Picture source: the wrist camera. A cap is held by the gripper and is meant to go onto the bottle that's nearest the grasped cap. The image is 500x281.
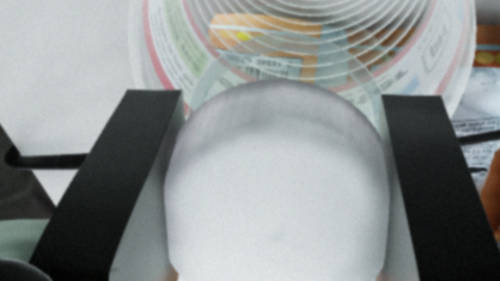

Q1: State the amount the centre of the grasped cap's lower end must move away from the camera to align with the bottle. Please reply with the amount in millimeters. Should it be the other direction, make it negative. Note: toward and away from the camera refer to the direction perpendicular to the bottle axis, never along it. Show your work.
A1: Leading end at (277, 179), bottle at (286, 132)
Gap along the axis ≈ 11.7 mm
Pushed straight on, it lands at (283, 134)
Its miss has a component of 2.3 px away from the camera
Scale that way ≈ 6.38 px/mm
Offset = 2.3 / 6.38 = 0.4 mm
=> -0.4
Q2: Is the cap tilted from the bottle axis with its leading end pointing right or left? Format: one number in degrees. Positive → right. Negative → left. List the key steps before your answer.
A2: Leading end at (277, 179)
10 mm back along its center line: (274, 227)
If it were straight, that would be at (271, 226)
The difference has a component of 3.4 px right
At about 9.0 px/mm, that's 3.4 / 9.0 = 0.4 mm
Its tail end leans asin(0.4 / 10) = 2° that way, so its leading end points left
=> -2
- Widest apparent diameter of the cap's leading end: 221 px
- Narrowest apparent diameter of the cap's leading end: 185 px
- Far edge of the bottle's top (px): (275, 216)
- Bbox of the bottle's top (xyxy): [186, 36, 390, 216]
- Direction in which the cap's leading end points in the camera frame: [0.10, -0.49, 0.87]
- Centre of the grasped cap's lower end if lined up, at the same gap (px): (280, 177)
